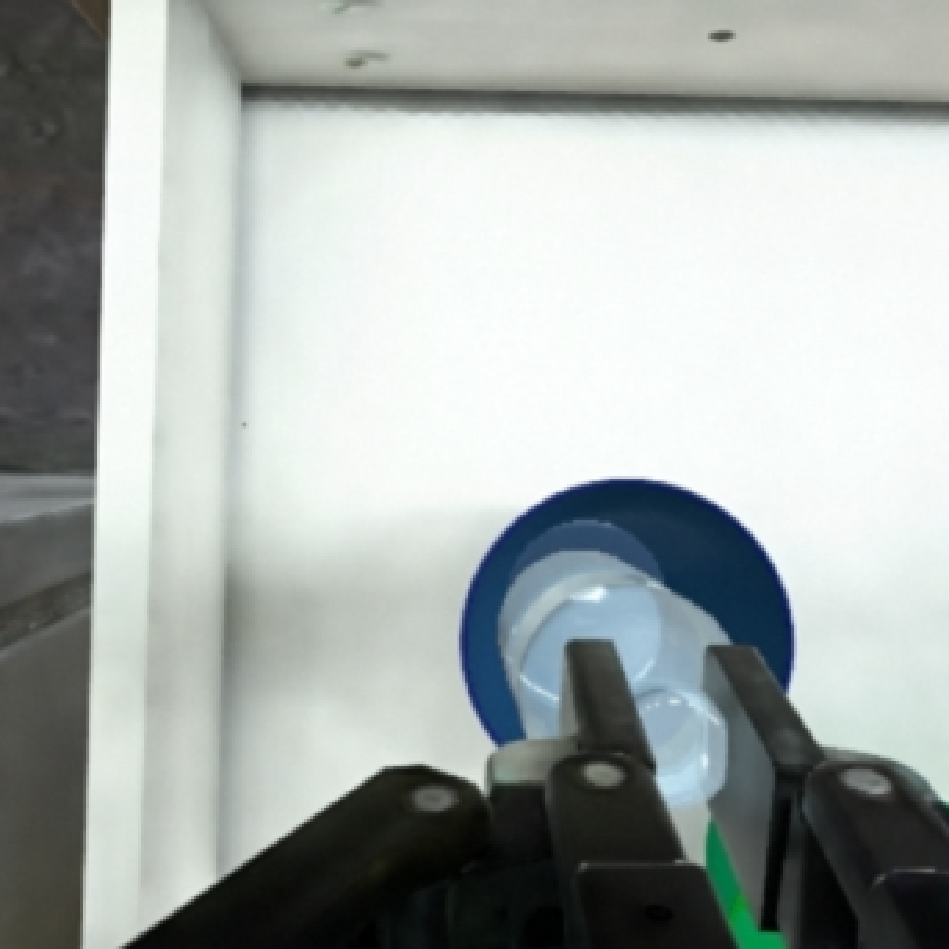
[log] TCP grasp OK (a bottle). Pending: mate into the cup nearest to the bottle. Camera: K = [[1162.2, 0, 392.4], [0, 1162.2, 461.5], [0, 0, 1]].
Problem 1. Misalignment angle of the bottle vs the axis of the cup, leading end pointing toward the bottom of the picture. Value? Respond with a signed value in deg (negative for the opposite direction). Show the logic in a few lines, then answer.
Leading end at (579, 630)
50 mm back along its center line: (607, 667)
If it were straight, that would be at (610, 672)
The difference has a component of 4.5 px toward the top of the picture
At about 5.29 px/mm, that's 4.5 / 5.29 = 0.9 mm
Its rear end leans asin(0.9 / 50) = 1° that way, so its leading end points toward the bottom of the picture
Final answer: 1
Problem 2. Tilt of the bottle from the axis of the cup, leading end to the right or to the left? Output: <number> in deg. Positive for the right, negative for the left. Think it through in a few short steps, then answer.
Leading end at (579, 630)
50 mm back along its center line: (607, 667)
If it were straight, that would be at (610, 672)
The difference has a component of 2.6 px to the left
At about 5.35 px/mm, that's 2.6 / 5.35 = 0.5 mm
Its rear end leans asin(0.5 / 50) = 1° that way, so its leading end points to the right
Final answer: 1
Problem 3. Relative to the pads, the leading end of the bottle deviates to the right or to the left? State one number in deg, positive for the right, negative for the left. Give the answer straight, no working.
1
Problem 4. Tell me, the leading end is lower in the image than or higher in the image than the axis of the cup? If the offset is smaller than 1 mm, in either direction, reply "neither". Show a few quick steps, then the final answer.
Leading end at (579, 630), cup at (626, 644)
Gap along the axis ≈ 3.1 mm
Pushed straight in, it lands at (577, 628)
Its miss has a component of 15.9 px toward the top of the picture
Scale that way ≈ 4.27 px/mm
Offset = 15.9 / 4.27 = 3.7 mm
Final answer: Higher
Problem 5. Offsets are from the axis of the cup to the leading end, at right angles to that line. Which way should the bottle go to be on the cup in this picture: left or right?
right
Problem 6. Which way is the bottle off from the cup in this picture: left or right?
left
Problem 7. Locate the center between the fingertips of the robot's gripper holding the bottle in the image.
(651, 703)
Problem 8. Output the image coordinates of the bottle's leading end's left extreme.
(497, 629)
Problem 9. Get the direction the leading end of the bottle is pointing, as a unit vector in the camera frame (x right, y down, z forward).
[0.05, 0.00, 1.00]
